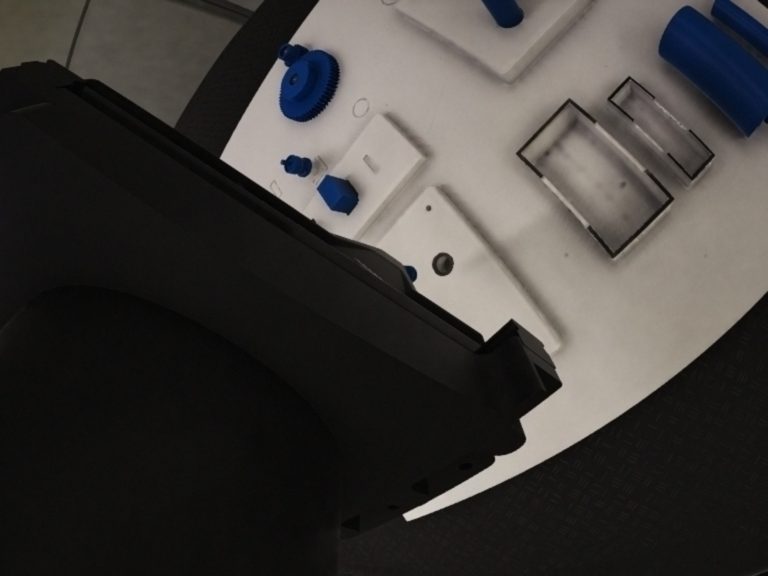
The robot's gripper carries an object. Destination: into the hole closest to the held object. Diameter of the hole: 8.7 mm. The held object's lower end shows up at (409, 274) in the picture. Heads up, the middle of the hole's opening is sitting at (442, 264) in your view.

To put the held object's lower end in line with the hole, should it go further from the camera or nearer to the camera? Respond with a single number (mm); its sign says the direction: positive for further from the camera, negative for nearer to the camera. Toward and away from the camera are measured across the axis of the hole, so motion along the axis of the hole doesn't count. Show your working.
Leading end at (409, 274), hole at (442, 264)
Gap along the axis ≈ 34.0 mm
Pushed straight in, it lands at (443, 274)
Its miss has a component of 0.8 px nearer to the camera
Scale that way ≈ 1.67 px/mm
Offset = 0.8 / 1.67 = 0.5 mm
Answer: 0.5
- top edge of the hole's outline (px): (442, 255)
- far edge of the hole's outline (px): (435, 264)
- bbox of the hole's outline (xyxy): [435, 256, 450, 272]
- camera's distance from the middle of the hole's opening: 19.7 cm
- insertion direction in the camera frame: [0.59, -0.03, 0.80]
